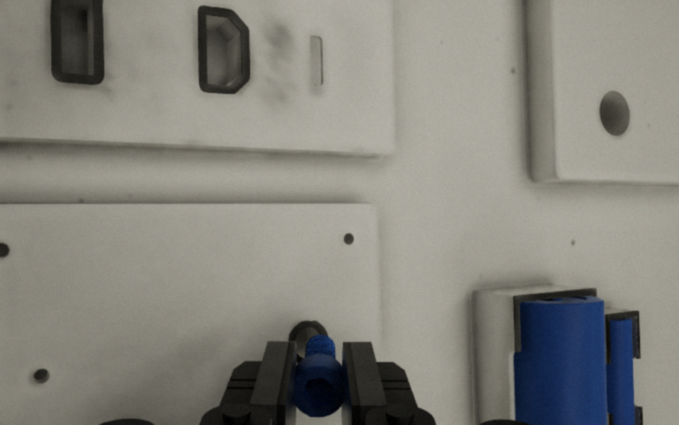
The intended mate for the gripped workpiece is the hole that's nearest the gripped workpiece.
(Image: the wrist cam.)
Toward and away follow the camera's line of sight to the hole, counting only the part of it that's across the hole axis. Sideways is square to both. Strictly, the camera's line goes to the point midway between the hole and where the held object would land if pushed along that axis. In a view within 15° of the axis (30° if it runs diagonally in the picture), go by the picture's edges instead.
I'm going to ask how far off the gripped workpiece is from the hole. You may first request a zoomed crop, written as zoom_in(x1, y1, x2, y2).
zoom_in(260, 265, 420, 425)
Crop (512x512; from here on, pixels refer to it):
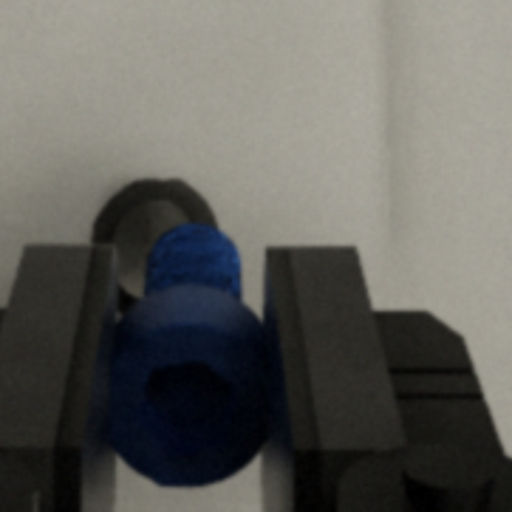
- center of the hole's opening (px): [156, 250]
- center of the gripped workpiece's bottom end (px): [193, 266]
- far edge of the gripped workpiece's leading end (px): [236, 286]
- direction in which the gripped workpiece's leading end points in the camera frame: [-0.03, -0.15, 0.99]
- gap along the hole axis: 6 mm
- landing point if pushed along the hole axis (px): [160, 255]

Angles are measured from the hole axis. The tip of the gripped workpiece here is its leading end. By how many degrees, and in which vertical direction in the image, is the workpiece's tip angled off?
19° up

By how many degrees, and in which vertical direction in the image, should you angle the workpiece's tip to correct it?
19° down

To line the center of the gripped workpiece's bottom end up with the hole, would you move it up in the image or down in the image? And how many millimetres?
0 mm

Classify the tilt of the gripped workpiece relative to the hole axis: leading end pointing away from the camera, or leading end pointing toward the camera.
away

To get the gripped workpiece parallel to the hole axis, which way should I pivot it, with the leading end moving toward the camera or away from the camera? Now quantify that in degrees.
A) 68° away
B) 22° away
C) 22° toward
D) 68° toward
C

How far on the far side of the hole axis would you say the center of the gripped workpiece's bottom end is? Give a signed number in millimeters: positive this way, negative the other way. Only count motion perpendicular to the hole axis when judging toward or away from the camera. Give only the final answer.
1

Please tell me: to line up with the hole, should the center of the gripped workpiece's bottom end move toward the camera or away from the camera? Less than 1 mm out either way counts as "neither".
neither
